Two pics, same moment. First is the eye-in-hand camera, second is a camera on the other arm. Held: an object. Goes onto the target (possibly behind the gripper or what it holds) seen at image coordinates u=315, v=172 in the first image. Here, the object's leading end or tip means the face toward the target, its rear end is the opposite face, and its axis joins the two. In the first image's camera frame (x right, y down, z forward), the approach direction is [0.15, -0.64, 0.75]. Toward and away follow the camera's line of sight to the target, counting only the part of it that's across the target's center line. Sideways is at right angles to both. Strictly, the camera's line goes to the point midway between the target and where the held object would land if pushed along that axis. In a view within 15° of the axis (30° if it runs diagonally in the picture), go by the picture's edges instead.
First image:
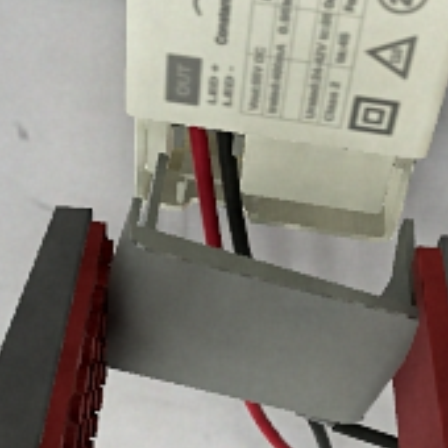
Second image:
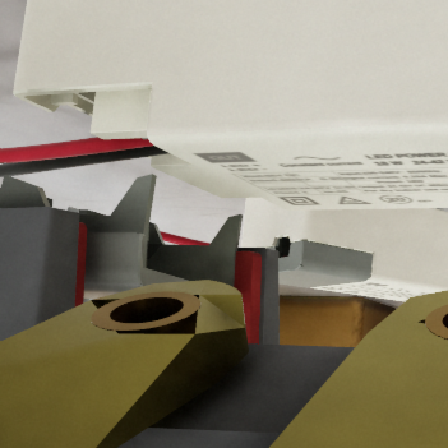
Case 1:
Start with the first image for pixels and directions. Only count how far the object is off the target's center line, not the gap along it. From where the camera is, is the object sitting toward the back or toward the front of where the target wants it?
back

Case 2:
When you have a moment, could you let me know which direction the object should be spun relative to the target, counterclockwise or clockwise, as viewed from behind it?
Counterclockwise

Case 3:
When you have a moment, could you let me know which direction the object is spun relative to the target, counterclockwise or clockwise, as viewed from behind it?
Clockwise

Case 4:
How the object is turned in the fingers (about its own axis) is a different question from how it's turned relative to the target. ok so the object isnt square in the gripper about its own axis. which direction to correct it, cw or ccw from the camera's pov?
ccw

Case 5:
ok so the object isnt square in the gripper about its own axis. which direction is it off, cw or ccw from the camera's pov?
cw

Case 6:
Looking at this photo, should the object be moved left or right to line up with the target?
It should be moved right.

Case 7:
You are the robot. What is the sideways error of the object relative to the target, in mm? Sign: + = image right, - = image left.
-6.0 mm

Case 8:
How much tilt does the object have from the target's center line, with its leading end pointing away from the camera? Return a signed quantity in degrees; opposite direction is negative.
0

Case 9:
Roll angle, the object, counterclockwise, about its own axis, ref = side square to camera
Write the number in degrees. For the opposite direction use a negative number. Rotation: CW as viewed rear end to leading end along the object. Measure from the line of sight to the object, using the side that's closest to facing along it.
-16
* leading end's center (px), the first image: (263, 239)
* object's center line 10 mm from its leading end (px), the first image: (260, 295)
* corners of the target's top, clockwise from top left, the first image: (246, 125), (399, 148), (381, 216), (237, 194)
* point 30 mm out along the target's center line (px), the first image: (297, 352)
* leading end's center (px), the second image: (140, 196)
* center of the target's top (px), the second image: (218, 183)
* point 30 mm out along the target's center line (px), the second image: (200, 356)
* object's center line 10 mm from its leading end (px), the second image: (136, 254)
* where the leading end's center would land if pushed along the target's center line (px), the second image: (142, 175)
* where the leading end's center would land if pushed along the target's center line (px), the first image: (266, 221)

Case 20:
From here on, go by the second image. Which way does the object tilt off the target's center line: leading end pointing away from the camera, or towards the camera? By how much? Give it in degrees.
3 degrees towards
